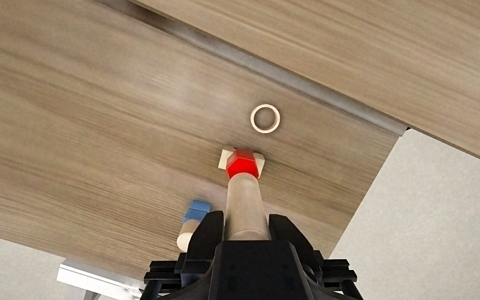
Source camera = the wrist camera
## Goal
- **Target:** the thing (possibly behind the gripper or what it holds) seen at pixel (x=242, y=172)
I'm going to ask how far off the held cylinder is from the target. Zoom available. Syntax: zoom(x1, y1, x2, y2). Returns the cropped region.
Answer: zoom(180, 120, 310, 250)
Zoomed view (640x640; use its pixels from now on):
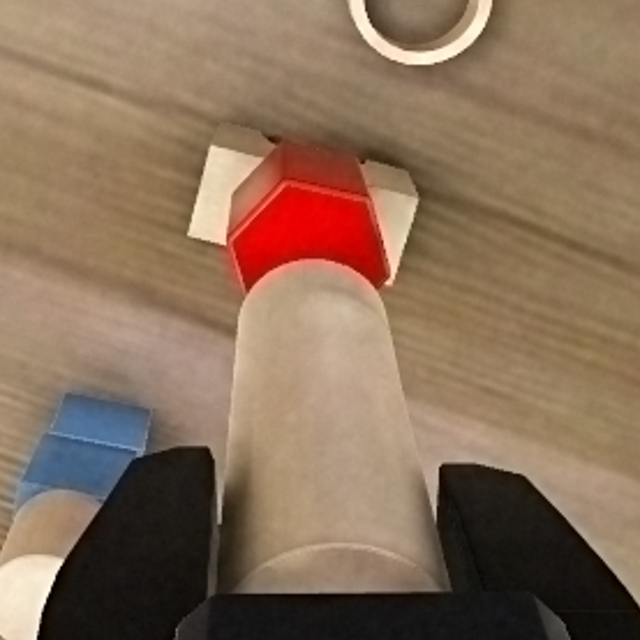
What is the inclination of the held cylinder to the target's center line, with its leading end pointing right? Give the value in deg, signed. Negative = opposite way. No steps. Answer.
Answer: 0
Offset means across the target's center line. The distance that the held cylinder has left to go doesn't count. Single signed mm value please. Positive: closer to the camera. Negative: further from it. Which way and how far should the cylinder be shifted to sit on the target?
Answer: -4.3
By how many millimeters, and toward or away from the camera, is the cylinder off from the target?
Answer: 4.3 mm toward the camera.
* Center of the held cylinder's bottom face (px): (312, 325)
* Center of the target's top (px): (309, 259)
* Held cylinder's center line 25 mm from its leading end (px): (318, 387)
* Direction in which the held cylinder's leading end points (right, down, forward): [-0.02, -0.26, 0.96]
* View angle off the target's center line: 21°
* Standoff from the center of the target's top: 47.5 mm
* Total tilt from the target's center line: 1°
